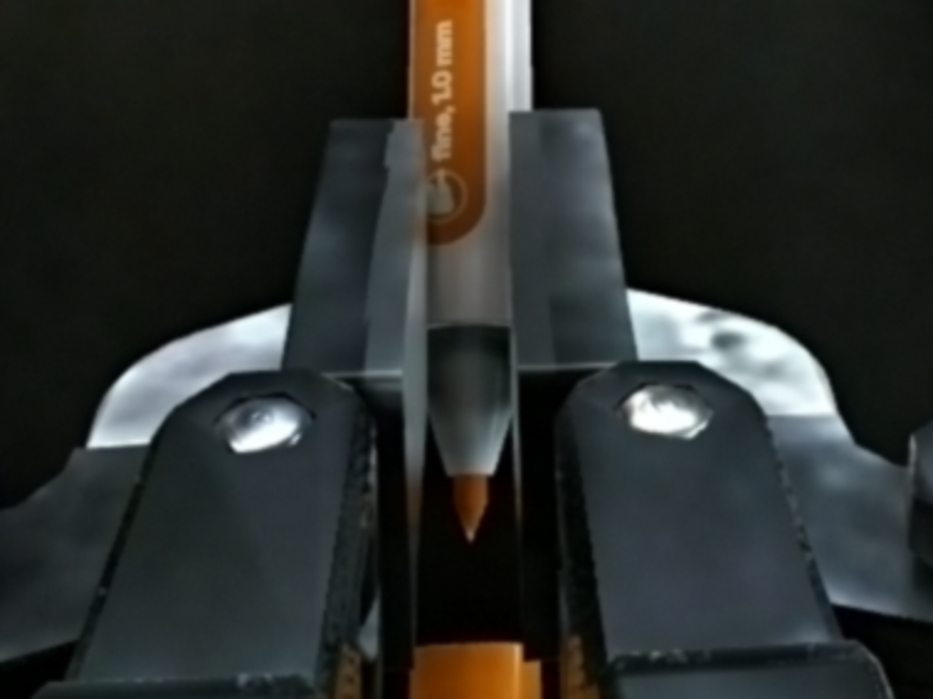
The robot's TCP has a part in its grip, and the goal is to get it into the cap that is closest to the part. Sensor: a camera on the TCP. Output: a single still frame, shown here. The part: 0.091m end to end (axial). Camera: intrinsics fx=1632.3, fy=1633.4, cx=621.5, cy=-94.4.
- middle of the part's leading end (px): [470, 543]
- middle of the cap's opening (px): [475, 648]
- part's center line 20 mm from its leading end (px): [470, 281]
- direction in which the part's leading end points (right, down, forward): [0.04, 0.92, -0.38]
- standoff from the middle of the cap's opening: 7 mm
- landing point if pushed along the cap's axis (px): [468, 641]

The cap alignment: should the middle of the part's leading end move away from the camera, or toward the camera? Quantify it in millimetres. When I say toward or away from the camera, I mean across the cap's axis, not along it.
Can't tell exactly from this view: probably between 0 mm and 12 mm away. I'd look again from closer, or from another side.

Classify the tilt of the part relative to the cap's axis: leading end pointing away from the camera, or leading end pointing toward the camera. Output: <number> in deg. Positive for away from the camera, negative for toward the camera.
5

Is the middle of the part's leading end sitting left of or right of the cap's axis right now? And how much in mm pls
1 mm left

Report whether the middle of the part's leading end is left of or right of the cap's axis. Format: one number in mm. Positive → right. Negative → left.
-1

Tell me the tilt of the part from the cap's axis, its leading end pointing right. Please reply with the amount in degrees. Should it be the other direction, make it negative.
1
